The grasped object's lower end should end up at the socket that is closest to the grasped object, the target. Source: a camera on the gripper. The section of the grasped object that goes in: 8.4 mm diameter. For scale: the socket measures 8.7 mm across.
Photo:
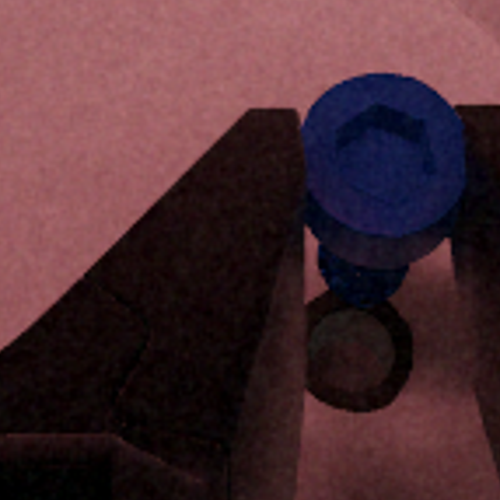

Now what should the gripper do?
Swing the grasped object's upper end 8° away from the camera, pivoting on its lower end. Shift the grasped object 1 mm right. Then guide it straight in.
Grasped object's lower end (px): (361, 260)
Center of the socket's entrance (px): (351, 347)
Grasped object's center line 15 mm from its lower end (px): (373, 208)
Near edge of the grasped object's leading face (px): (353, 306)
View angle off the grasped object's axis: 16°
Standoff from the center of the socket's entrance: 20 mm
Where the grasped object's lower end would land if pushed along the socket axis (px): (347, 342)
